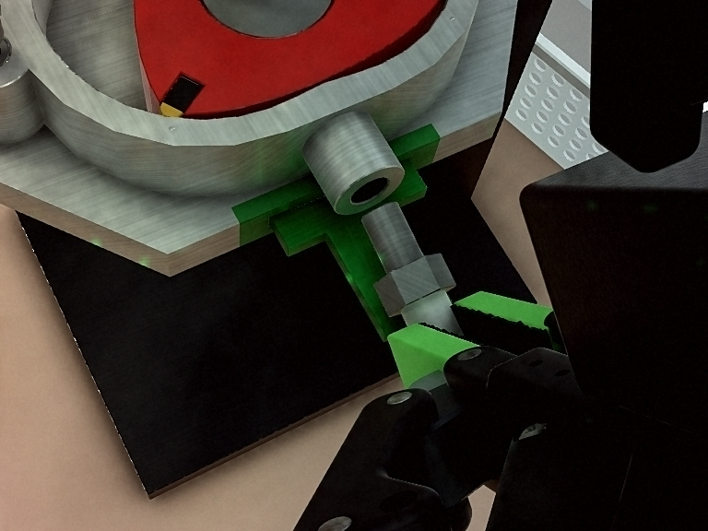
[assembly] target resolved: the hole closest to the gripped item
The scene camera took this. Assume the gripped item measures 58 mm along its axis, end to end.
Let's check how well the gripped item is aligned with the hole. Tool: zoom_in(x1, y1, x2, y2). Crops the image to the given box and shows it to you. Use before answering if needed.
zoom_in(310, 150, 510, 350)
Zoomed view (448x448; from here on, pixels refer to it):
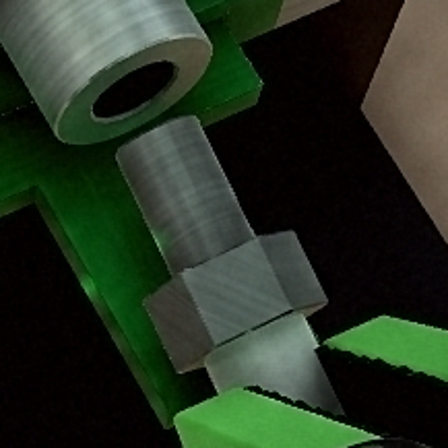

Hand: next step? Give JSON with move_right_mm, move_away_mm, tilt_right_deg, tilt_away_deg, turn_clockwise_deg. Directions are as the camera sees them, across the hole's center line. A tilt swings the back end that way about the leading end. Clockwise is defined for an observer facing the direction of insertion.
{"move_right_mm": 0.5, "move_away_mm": -0.1, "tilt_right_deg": 5, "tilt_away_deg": -9, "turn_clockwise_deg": 0}
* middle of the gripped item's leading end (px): (154, 134)
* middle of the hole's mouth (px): (134, 91)
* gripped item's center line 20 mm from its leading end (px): (233, 297)
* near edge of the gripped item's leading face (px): (149, 127)
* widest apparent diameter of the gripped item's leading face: 91 px
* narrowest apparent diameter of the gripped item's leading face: 17 px
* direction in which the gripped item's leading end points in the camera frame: [-0.42, -0.89, 0.15]
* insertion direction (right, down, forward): [-0.47, -0.83, 0.31]
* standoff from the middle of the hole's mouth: 6 mm
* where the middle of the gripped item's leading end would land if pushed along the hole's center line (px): (130, 93)
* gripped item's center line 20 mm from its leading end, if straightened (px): (244, 285)
